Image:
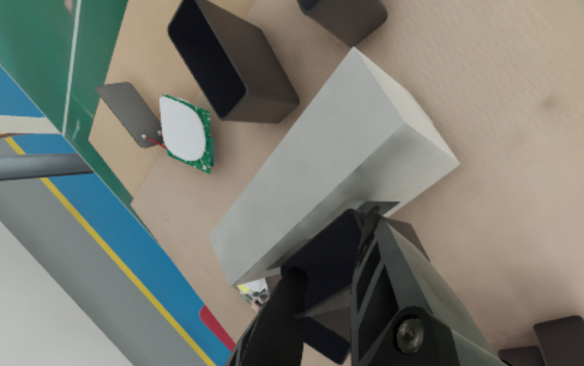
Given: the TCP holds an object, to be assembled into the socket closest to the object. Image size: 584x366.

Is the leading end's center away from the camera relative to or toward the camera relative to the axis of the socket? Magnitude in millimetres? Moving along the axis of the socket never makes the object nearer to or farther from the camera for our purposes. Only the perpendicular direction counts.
Hard to tell from this view: probably between 3.0 mm toward and 8.0 mm away. A closer look or another angle would help.
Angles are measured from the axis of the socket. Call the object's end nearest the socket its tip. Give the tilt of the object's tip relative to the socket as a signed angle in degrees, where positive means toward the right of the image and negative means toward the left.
+7°
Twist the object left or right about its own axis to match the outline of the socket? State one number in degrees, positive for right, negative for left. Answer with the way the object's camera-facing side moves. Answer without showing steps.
0
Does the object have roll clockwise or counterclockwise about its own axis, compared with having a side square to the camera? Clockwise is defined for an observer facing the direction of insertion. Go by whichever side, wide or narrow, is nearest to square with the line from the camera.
Counterclockwise
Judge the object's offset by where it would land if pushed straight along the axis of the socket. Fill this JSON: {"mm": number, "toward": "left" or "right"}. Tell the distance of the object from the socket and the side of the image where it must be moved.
{"mm": 2.3, "toward": "left"}
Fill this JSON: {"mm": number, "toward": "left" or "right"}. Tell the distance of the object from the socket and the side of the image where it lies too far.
{"mm": 2.3, "toward": "right"}
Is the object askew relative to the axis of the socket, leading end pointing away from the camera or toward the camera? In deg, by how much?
Away, 9°
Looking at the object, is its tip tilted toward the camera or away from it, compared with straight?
away
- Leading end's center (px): (346, 241)
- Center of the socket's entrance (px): (337, 234)
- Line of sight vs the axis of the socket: 76°
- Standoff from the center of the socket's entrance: 6.0 mm
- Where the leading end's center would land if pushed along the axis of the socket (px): (341, 232)
